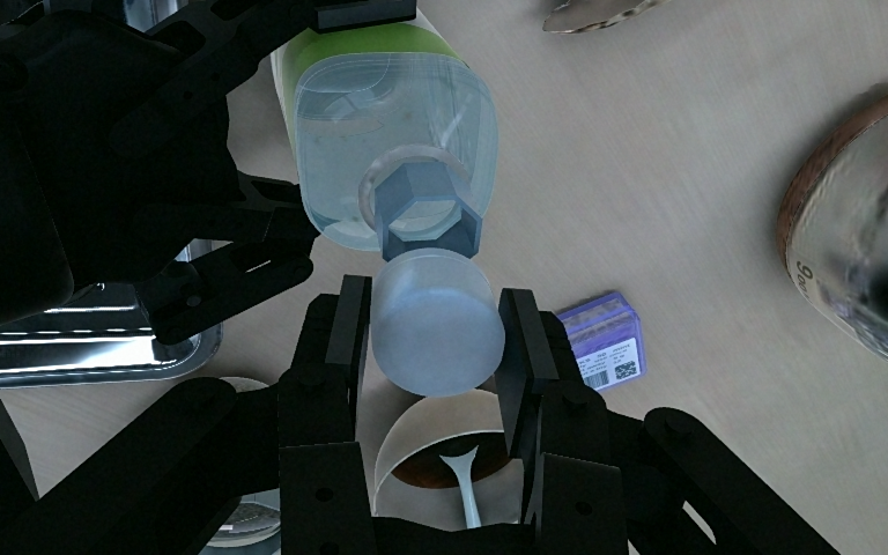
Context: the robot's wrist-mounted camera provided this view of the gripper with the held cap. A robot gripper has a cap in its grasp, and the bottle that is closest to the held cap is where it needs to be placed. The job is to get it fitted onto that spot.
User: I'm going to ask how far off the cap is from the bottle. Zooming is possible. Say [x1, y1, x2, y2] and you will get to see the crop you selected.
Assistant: [280, 120, 540, 380]
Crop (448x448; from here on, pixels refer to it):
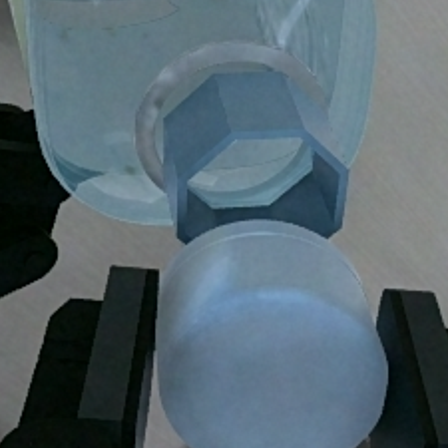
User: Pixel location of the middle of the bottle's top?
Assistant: (261, 204)
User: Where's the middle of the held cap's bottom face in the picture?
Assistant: (260, 313)
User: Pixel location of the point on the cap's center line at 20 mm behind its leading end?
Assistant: (262, 392)
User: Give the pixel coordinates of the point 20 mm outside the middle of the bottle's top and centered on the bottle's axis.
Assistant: (288, 289)
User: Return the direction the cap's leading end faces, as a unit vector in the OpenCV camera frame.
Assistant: [-0.03, -0.50, 0.86]
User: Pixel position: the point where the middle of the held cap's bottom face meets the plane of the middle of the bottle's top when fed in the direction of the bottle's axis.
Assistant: (249, 275)
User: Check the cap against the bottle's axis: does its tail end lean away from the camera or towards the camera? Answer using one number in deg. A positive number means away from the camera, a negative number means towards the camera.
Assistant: -11
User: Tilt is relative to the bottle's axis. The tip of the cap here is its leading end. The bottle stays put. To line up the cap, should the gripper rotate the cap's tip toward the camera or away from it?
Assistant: Rotate the tip 11° toward the camera.
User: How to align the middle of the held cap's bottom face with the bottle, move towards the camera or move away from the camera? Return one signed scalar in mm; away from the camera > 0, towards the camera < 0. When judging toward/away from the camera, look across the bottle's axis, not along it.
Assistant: -12.8
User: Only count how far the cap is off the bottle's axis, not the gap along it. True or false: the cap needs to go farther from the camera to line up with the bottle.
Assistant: False
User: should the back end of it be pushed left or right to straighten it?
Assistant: right
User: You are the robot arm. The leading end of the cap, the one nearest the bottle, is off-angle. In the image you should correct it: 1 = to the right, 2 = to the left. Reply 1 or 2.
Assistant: 2
